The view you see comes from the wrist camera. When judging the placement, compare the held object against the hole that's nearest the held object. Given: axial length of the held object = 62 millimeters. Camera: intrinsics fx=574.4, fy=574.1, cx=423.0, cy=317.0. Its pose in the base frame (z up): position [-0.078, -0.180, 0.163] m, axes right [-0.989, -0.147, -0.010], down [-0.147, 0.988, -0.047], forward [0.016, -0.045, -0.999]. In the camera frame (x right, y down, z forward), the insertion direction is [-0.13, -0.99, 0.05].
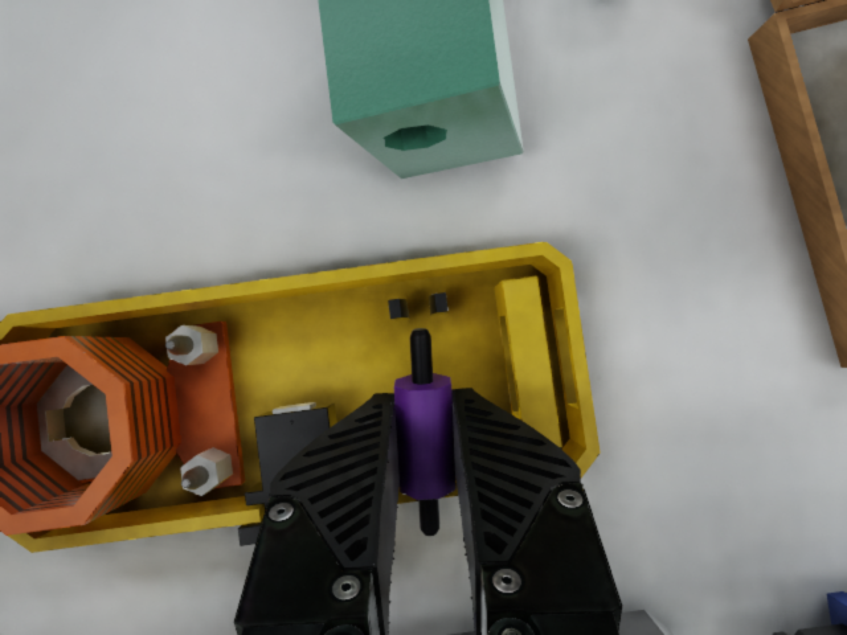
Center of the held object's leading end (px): (420, 329)
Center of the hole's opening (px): (415, 138)
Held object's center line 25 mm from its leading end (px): (424, 414)
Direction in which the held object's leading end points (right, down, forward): [-0.05, -0.98, -0.19]
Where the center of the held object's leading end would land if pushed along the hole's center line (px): (396, 140)

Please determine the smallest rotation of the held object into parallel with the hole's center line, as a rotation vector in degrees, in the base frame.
[13, 4, 4]

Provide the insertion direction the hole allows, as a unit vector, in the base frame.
[0.27, -0.96, 0.00]

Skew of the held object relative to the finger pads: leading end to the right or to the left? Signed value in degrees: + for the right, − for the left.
0

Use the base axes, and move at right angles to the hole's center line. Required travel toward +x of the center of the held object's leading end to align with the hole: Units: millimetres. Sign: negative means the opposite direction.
-5.2

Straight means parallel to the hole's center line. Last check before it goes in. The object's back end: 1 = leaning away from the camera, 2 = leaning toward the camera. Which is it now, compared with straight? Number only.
1

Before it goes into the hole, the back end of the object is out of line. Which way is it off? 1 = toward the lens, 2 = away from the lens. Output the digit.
2

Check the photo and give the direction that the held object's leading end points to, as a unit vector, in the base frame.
[0.19, -0.95, 0.23]

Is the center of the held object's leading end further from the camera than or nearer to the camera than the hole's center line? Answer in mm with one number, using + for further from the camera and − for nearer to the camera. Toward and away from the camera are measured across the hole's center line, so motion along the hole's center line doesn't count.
-0.5
